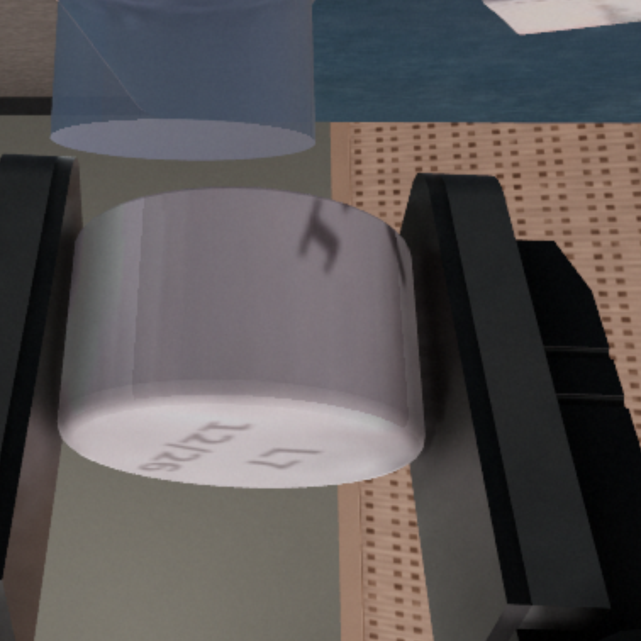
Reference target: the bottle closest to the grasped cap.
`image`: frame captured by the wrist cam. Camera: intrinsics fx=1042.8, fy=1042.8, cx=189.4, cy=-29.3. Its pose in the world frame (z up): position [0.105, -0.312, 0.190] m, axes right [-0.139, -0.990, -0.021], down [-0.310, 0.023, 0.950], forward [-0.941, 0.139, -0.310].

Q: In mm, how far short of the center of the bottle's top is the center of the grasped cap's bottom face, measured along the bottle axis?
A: 11 mm
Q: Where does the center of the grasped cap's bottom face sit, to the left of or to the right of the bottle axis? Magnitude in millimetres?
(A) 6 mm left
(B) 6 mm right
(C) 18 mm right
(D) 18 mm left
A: B
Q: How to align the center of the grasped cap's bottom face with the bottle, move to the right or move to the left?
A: Left
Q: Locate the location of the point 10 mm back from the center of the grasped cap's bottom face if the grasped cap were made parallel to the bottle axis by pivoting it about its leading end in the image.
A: (240, 369)
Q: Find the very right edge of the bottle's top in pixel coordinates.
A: (316, 144)
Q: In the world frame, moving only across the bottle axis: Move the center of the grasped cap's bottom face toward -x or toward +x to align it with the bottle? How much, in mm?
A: +x, 2 mm
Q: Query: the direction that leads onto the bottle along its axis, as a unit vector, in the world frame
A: [0.00, 0.00, -1.00]
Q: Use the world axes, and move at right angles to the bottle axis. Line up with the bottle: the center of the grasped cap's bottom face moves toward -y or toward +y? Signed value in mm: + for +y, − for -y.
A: 6
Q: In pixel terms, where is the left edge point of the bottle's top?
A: (49, 139)
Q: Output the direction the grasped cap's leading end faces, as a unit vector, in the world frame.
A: [-0.33, 0.02, -0.94]
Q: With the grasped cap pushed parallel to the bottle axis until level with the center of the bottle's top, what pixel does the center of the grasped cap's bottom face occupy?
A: (241, 145)
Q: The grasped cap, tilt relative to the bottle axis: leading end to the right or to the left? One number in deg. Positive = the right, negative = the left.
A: 1.3
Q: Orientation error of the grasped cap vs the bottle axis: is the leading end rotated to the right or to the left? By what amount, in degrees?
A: Right, 1.3°
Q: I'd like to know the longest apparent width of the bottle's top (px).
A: 264 px
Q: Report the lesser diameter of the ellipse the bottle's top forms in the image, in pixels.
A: 41 px
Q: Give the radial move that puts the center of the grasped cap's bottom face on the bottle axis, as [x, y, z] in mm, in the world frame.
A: [2.1, 5.7, 0.0]
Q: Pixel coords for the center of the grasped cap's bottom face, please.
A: (241, 259)
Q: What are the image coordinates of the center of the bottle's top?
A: (182, 142)
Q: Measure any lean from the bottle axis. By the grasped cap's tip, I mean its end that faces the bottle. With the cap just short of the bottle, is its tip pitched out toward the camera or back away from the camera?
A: Back away from the camera
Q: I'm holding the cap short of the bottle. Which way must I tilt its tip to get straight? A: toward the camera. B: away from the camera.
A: A
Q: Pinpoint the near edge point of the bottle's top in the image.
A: (178, 118)
